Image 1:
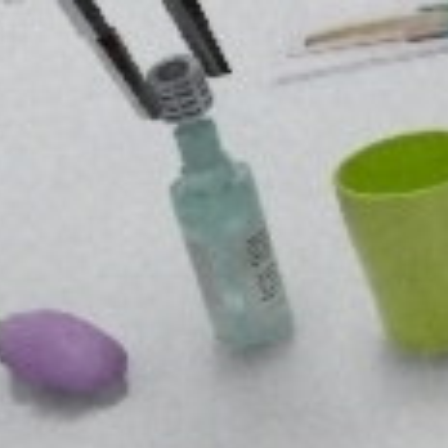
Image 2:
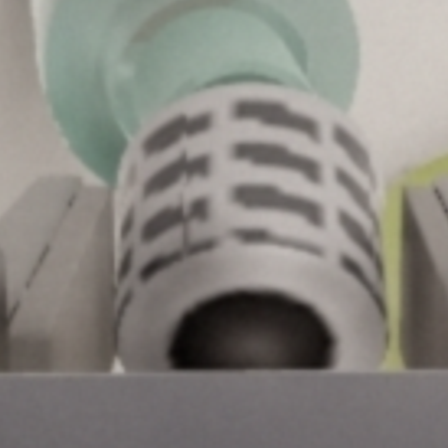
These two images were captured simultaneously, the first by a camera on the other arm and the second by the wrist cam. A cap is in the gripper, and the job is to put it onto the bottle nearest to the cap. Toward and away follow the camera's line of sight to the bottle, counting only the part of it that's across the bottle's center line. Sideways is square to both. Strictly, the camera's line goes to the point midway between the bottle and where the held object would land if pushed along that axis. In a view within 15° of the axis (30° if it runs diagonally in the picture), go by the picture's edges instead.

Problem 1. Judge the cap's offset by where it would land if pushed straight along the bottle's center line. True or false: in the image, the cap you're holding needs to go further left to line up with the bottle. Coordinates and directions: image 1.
False

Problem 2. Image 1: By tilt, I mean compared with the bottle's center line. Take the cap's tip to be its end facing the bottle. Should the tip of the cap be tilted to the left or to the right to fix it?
The tip should be tilted to the left.

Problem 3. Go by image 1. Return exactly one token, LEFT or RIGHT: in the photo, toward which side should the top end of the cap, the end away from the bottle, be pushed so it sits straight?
RIGHT

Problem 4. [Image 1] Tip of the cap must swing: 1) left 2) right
1

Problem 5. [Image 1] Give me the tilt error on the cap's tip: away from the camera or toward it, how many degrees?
Away from the camera, 19°

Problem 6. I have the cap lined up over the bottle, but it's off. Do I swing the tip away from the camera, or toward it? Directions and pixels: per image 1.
Toward the camera.
